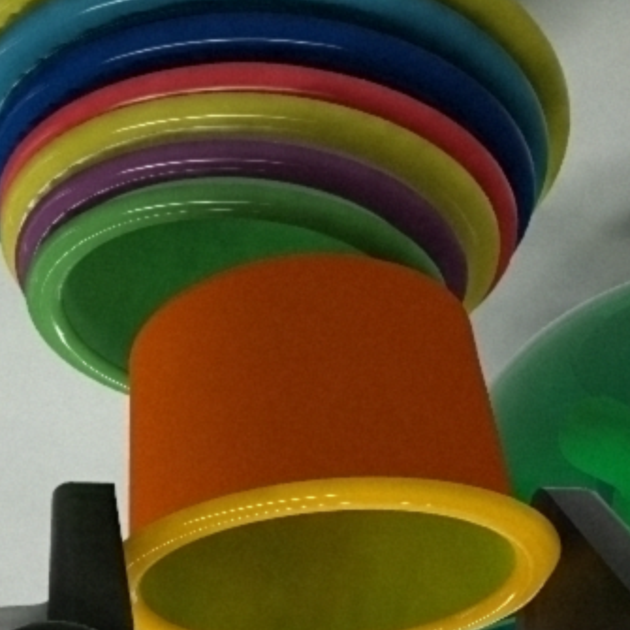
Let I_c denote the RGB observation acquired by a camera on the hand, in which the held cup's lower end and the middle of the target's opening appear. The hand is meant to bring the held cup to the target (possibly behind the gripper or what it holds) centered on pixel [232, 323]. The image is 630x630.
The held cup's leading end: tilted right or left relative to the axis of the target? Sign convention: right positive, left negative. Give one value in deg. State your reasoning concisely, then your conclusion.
Leading end at (296, 337)
30 mm back along its center line: (322, 560)
If it were straight, that would be at (285, 560)
The difference has a component of 36.9 px right
At about 8.84 px/mm, that's 36.9 / 8.84 = 4.2 mm
Its back end leans asin(4.2 / 30) = 8° that way, so its leading end points left
Answer: -8
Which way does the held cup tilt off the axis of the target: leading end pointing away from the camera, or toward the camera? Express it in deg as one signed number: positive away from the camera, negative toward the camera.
1
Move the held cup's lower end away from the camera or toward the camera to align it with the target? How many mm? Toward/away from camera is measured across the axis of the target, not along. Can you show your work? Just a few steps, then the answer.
Leading end at (296, 337), target at (232, 323)
Gap along the axis ≈ 5.2 mm
Pushed straight in, it lands at (297, 302)
Its miss has a component of 25.0 px toward the camera
Scale that way ≈ 4.11 px/mm
Offset = 25.0 / 4.11 = 6.1 mm
Answer: 6.1 mm away
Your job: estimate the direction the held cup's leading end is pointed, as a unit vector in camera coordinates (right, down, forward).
[-0.02, -0.87, 0.50]
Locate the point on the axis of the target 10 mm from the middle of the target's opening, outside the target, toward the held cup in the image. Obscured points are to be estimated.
(227, 390)
